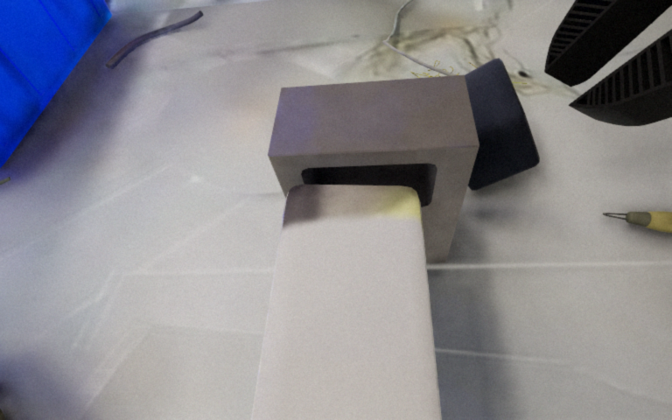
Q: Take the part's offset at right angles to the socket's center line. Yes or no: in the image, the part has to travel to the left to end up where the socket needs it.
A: No

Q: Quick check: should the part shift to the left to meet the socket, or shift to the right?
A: It should shift to the right.

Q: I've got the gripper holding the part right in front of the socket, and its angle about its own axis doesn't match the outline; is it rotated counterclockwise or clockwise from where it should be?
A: It's rotated 5.9° clockwise from where it should be.

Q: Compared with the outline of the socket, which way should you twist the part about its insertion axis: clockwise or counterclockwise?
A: Twist it counterclockwise.

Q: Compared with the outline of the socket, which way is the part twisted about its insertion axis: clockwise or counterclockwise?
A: It's twisted clockwise.

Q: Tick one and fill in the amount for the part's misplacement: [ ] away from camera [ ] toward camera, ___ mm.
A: Away from camera, 3.0 mm

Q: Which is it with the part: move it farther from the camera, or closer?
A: Move it closer to the camera, 3.0 mm.
